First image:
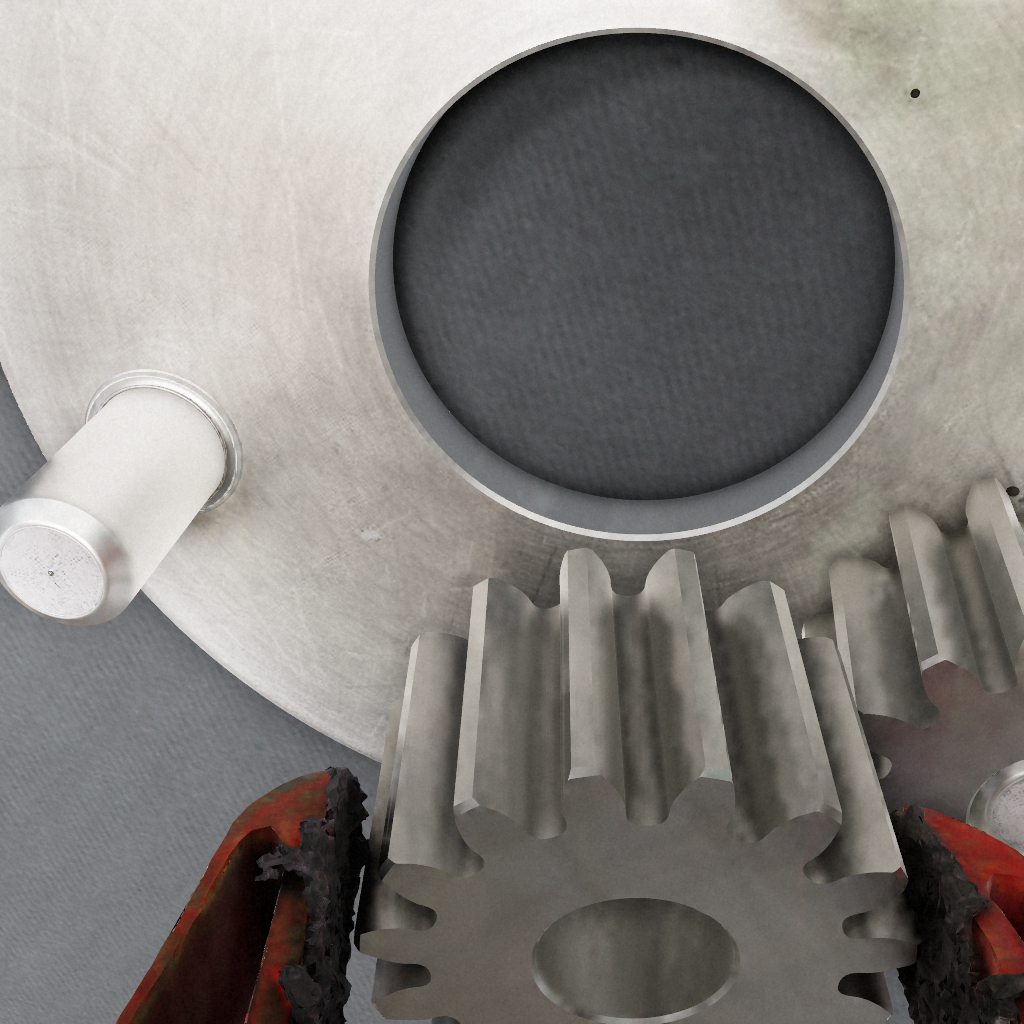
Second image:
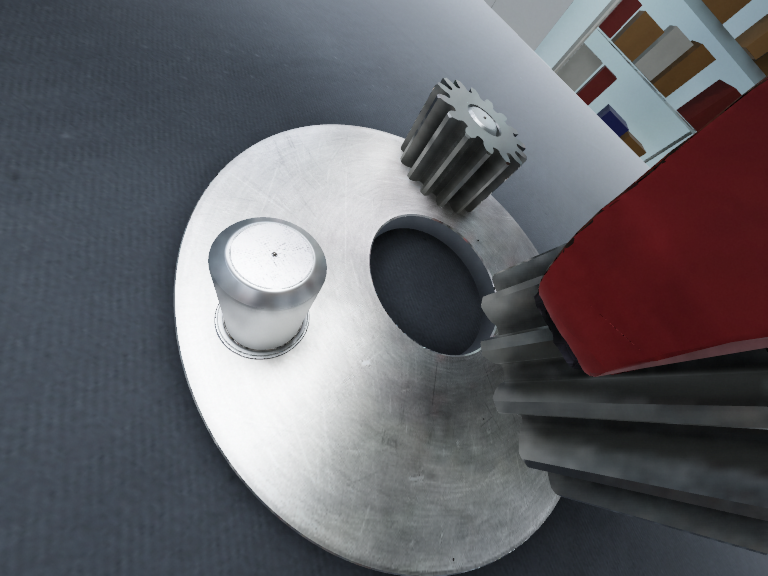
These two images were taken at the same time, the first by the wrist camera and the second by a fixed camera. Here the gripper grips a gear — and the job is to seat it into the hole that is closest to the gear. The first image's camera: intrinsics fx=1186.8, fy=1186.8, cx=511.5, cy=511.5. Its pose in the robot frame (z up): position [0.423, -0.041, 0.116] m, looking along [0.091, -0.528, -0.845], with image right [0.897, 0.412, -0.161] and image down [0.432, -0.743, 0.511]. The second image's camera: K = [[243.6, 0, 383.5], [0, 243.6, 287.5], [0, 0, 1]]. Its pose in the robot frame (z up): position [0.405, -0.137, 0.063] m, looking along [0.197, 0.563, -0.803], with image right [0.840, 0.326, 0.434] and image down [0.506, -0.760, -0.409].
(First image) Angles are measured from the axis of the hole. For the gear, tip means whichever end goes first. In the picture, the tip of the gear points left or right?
left
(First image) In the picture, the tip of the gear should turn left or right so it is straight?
right
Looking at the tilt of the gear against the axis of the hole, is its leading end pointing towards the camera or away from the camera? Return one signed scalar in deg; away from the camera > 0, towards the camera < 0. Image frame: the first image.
-2
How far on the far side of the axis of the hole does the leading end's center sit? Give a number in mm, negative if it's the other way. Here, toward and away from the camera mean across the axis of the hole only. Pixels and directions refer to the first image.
31
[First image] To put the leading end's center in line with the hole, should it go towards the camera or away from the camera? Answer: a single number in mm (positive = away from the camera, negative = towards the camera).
-31
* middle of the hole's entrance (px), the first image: (629, 313)
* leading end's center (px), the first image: (619, 727)
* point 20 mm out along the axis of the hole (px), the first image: (610, 403)
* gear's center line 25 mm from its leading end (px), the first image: (634, 963)
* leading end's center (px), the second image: (546, 364)
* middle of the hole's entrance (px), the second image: (440, 277)
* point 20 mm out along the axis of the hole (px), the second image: (487, 243)
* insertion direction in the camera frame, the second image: [-0.43, 0.41, 0.80]
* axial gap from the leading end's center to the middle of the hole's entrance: 24 mm
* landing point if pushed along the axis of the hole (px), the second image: (465, 377)
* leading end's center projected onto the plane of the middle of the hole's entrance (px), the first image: (637, 585)
